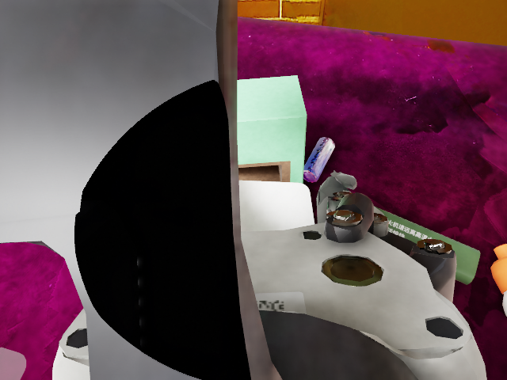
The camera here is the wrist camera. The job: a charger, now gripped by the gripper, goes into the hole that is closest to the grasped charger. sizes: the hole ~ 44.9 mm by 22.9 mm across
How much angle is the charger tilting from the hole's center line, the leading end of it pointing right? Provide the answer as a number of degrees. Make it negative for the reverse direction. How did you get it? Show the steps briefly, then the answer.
Leading end at (263, 193)
20 mm back along its center line: (265, 226)
If it were straight, that would be at (265, 222)
The difference has a component of 0.4 px left
At about 2.02 px/mm, that's 0.4 / 2.02 = 0.2 mm
Its back end leans asin(0.2 / 20) = 1° that way, so its leading end points right
Answer: +1
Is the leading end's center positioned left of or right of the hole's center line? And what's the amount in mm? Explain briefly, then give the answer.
Leading end at (263, 193), hole at (244, 181)
Gap along the axis ≈ 23.9 mm
Pushed straight in, it lands at (261, 162)
Its miss has a component of 17.2 px right
Scale that way ≈ 1.69 px/mm
Offset = 17.2 / 1.69 = 10.2 mm
Answer: 10.2 mm right
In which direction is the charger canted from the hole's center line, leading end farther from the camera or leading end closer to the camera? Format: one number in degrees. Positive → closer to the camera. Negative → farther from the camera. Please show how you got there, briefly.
If it were straight, the charger would be seen about 47° from end-on
It's seen about 56° from end-on
Its back end leans 56 - 47 = 9° farther from the camera, so its leading end points closer to the camera
Answer: +9
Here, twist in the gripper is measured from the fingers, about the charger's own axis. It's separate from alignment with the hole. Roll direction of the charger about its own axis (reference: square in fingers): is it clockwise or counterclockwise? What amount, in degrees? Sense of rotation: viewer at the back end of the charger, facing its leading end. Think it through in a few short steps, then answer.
Across its leading end, its midline runs from (225, 191) to (300, 194)
Square in the fingers, that would run from (225, 195) to (301, 190)
So it's rolled about 11° clockwise
Answer: 11° clockwise
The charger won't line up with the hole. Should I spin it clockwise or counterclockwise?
Spin it 10° counterclockwise.
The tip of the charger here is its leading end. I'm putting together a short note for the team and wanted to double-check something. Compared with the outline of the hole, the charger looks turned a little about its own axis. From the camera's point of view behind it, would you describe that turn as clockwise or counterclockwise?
Clockwise
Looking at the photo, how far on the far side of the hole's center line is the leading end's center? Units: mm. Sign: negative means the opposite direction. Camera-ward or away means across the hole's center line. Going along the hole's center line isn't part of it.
-14.4
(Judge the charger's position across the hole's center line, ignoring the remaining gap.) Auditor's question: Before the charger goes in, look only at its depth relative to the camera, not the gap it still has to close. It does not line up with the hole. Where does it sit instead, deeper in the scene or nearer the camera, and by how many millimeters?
Nearer the camera, 14.4 mm
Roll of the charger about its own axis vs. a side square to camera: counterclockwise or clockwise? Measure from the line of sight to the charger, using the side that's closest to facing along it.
clockwise
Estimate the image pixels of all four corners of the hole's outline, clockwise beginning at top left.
(205, 170), (281, 164), (281, 191), (210, 196)
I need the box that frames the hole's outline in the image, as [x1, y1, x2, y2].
[205, 164, 281, 196]
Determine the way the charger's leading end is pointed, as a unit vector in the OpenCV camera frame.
[-0.03, -0.82, 0.57]
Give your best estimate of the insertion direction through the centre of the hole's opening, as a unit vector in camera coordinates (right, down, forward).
[-0.04, -0.73, 0.68]
